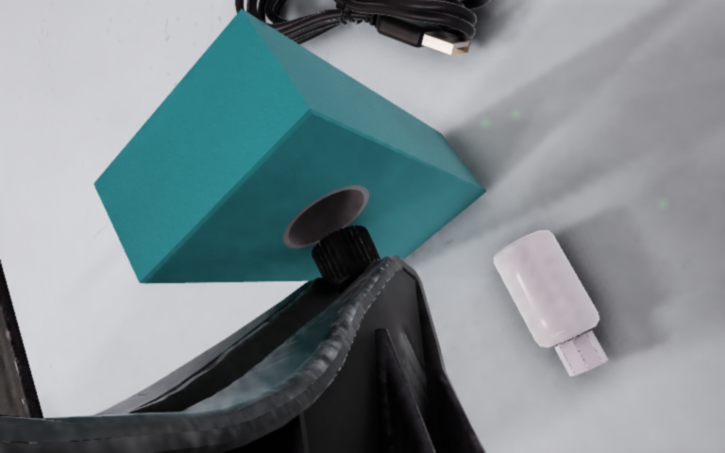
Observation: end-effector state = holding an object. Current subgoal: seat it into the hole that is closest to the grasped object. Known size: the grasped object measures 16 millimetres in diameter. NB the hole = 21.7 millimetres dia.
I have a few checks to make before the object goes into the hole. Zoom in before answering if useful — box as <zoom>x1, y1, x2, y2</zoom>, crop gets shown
<zoom>240, 120, 410, 290</zoom>
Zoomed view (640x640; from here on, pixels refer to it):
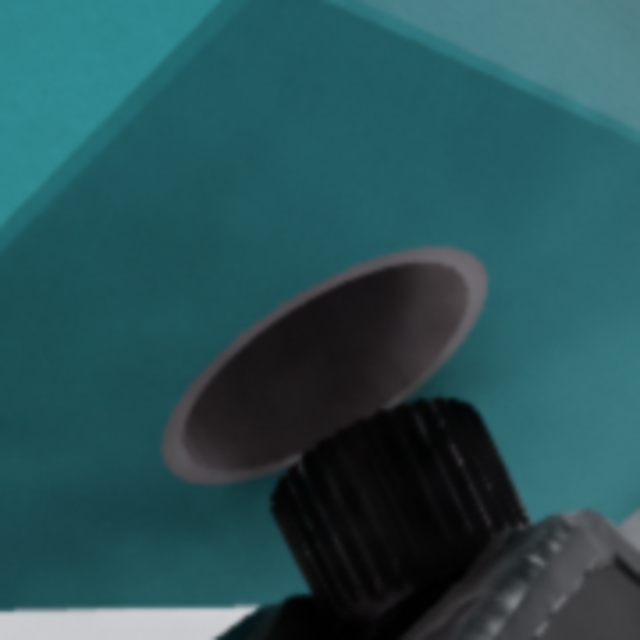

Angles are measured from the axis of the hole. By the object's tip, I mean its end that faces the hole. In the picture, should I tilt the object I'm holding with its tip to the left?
Yes

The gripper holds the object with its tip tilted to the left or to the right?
The tip is tilted to the right.

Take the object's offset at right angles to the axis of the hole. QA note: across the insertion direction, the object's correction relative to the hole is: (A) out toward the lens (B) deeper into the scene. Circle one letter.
A

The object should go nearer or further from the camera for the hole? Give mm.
Nearer, 9.3 mm.
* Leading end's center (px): (373, 457)
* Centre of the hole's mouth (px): (328, 370)
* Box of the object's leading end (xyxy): [267, 393, 476, 518]
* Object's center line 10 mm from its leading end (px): (433, 581)
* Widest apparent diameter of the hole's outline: 329 px
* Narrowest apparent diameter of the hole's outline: 130 px
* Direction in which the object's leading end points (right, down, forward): [-0.42, -0.83, 0.37]
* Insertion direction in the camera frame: [-0.52, -0.78, 0.35]
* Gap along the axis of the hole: 3.3 mm
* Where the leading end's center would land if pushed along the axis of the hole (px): (349, 420)
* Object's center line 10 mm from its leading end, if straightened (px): (447, 574)
